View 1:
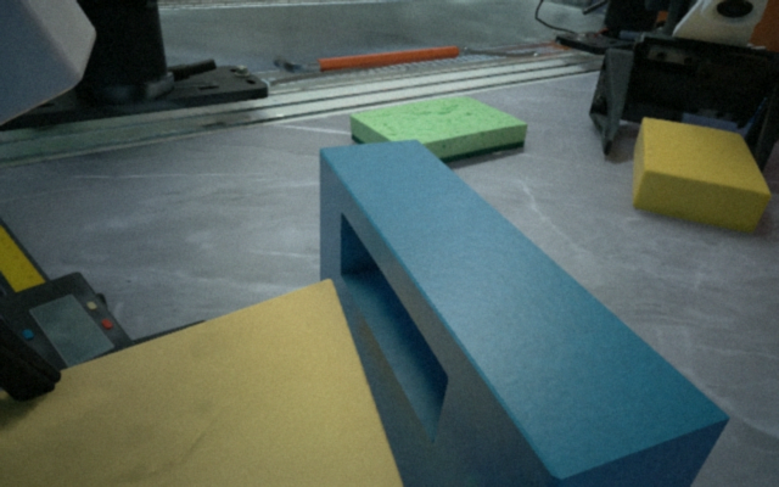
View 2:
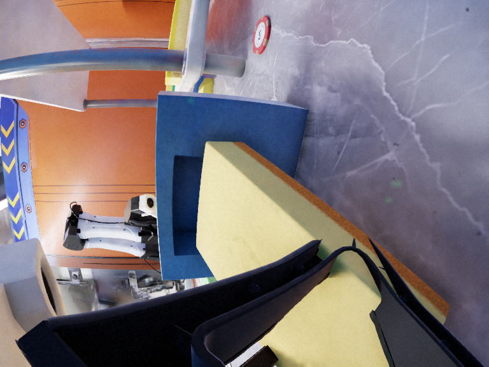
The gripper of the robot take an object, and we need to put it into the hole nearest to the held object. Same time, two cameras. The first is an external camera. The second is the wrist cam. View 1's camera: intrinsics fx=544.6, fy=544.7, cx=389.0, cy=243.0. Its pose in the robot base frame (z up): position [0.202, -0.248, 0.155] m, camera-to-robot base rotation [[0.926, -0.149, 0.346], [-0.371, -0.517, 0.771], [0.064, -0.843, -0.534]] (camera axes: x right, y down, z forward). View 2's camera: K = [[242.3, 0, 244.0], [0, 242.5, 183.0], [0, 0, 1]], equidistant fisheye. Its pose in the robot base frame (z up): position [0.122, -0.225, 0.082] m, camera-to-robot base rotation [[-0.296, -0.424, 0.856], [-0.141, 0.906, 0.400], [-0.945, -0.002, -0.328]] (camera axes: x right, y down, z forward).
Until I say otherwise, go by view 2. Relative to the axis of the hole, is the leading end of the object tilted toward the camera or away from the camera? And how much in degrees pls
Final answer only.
toward, 9°
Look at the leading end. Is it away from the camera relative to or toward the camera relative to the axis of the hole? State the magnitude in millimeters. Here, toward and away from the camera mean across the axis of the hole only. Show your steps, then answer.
View 2: leading end at (216, 197), hole at (191, 211)
View 1: leading end at (371, 389), hole at (381, 312)
Let g be the gap along the axis, d the offset away from view 2's camera, and s the offset to the right in view 2
s ≈ 16.0 mm
In view 2 it looks -4.5 mm out along the axis: 0.53 g + 0.84 d - 0.09 s = -4.5
In view 1 it looks 6.2 mm out along the axis: 0.95 g + 0.29 d + 0.13 s = 6.2
Solving: g = 6.7 mm, d = -7.9 mm
Answer: toward, 7.9 mm
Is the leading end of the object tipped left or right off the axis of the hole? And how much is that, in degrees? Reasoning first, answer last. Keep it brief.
Leading end at (216, 197)
50 mm back along its center line: (268, 259)
If it were straight, that would be at (242, 258)
The difference has a component of 26.2 px right
At about 2.44 px/mm, that's 26.2 / 2.44 = 10.7 mm
Its tail end leans asin(10.7 / 50) = 12° that way, so its leading end points left
Answer: left, 12°
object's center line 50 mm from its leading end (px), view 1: (169, 464)
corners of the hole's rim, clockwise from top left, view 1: (341, 209), (448, 373), (435, 449), (340, 273)
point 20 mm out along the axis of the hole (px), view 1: (305, 328)
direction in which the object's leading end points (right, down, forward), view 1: [0.94, -0.31, 0.13]
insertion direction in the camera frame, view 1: [0.93, -0.15, 0.35]
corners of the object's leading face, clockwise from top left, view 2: (203, 140), (243, 139), (226, 238), (194, 246)
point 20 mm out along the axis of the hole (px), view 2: (195, 231)
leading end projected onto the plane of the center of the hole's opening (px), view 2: (214, 192)
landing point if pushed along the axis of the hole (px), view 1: (397, 382)
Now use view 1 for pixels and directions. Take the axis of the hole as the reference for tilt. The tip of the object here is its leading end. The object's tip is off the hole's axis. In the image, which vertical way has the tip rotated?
Up
